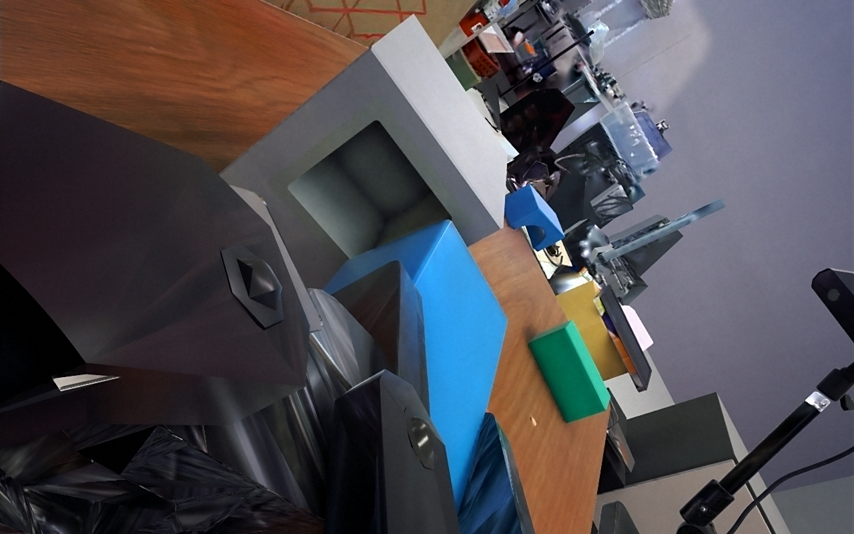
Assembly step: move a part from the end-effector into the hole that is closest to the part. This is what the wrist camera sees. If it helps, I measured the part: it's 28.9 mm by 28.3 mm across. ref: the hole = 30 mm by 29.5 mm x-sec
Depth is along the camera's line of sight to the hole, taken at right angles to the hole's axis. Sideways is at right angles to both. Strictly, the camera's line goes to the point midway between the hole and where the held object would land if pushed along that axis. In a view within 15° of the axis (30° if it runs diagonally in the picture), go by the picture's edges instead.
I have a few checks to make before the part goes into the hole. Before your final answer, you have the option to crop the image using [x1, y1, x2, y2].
[200, 20, 670, 490]
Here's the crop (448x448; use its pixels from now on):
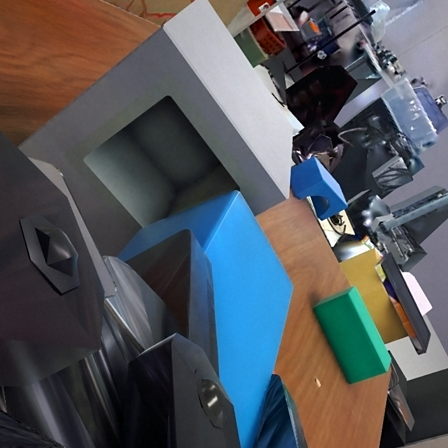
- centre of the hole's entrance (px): (161,174)
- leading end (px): (216,256)
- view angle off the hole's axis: 30 degrees
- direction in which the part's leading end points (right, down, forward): [0.28, -0.52, 0.81]
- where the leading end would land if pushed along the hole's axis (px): (225,222)
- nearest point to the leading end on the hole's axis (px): (144,204)
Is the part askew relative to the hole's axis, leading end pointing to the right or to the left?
right
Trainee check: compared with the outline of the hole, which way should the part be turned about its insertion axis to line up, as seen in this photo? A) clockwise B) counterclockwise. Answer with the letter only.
B
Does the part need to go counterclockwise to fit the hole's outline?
Yes
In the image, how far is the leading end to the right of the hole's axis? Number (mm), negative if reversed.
20.0
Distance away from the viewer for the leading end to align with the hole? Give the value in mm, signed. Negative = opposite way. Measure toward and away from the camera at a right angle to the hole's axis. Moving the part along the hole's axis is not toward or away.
-6.5
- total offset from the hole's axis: 21.0 mm
